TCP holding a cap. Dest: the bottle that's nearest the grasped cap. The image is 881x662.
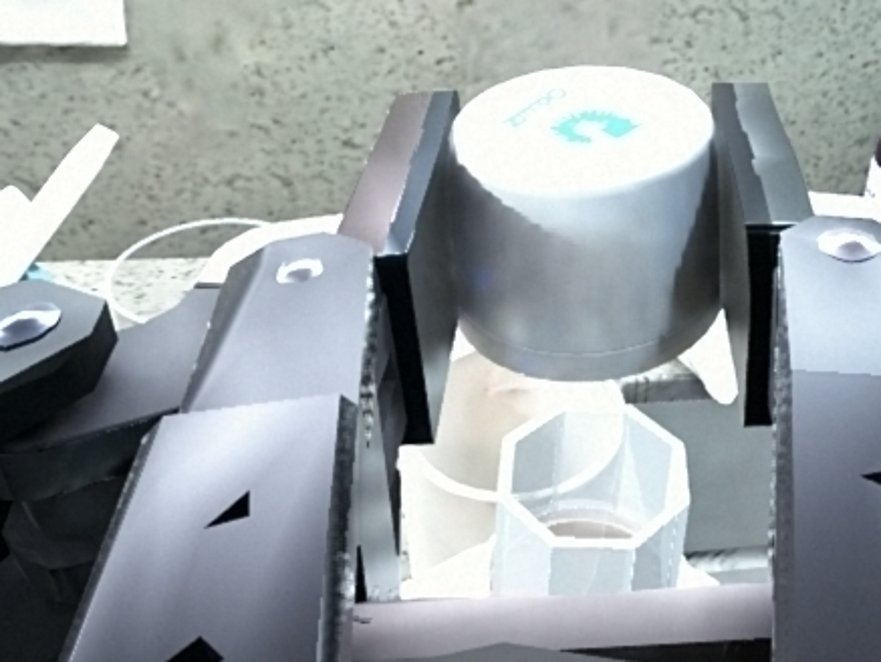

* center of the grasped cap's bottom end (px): (590, 289)
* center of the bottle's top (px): (594, 470)
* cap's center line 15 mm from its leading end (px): (585, 183)
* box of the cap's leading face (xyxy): [454, 215, 724, 385]
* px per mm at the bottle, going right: 7.3
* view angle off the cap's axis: 53°
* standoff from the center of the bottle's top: 32.3 mm
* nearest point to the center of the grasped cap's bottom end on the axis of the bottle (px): (613, 271)
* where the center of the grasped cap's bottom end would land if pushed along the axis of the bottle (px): (572, 493)

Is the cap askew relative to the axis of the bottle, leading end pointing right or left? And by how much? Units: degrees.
6° right

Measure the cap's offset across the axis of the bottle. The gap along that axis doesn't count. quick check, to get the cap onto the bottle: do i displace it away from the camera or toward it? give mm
away from the camera, 4.2 mm

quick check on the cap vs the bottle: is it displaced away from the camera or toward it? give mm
toward the camera, 4.2 mm
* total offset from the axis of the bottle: 5.0 mm
